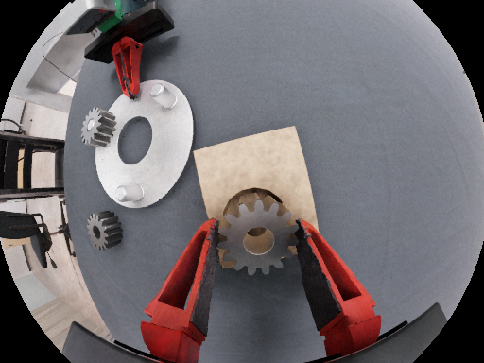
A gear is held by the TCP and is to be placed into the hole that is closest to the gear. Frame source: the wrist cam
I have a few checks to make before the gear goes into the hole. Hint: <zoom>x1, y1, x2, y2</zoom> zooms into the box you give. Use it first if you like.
<zoom>190, 170, 310, 290</zoom>
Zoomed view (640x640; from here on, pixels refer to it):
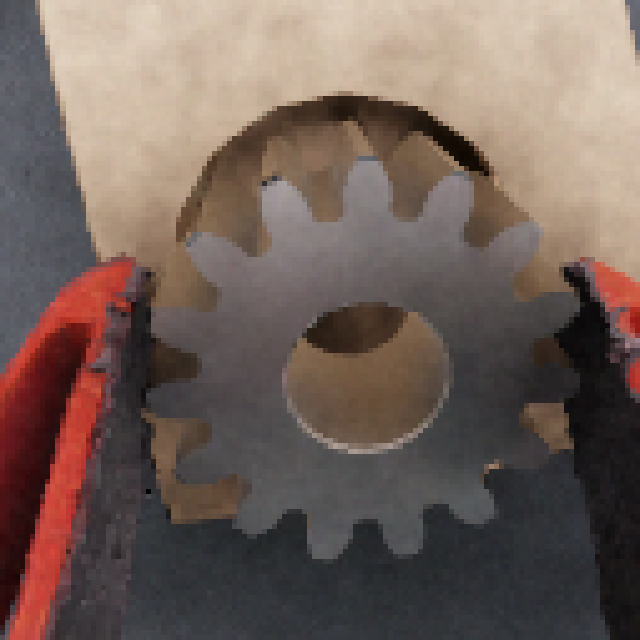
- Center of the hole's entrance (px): (346, 270)
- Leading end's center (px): (349, 295)
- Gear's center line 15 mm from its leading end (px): (359, 340)
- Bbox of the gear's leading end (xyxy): [173, 120, 521, 450]
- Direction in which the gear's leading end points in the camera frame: [0.01, -0.06, 1.00]
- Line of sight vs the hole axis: 12.9°
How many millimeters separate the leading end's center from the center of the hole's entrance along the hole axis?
Hard to tell from nearly end-on: probably 0 to 7 mm. A side view would settle it.
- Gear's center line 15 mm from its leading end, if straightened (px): (345, 331)
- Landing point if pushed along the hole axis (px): (349, 288)
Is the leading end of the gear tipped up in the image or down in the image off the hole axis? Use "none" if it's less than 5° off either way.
none
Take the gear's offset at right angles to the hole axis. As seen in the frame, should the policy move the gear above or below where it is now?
Above
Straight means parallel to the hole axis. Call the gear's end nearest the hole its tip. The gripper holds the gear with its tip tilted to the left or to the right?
The tip is tilted to the left.
